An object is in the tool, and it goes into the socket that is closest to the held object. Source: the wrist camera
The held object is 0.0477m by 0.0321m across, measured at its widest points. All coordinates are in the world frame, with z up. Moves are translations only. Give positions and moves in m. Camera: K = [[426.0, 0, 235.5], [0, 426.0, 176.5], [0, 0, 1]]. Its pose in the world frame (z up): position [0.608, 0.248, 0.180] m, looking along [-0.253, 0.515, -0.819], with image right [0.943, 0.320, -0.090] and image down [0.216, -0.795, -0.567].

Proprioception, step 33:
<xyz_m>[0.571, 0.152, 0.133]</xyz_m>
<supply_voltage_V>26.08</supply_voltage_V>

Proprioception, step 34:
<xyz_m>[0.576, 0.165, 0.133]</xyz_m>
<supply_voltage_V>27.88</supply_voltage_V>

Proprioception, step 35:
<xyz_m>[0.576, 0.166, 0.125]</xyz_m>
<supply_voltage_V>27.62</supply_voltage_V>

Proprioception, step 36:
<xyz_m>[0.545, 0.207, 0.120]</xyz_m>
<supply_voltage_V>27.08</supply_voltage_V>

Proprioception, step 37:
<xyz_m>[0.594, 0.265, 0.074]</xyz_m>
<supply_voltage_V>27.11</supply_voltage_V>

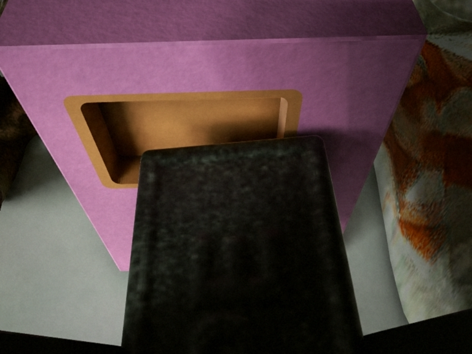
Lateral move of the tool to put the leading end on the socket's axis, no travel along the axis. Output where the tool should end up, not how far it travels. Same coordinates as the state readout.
[0.583, 0.261, 0.084]

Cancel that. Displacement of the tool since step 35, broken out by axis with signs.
[0.018, 0.099, -0.051]

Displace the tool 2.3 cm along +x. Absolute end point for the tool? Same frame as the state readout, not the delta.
[0.617, 0.265, 0.074]

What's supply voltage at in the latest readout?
27.11 V
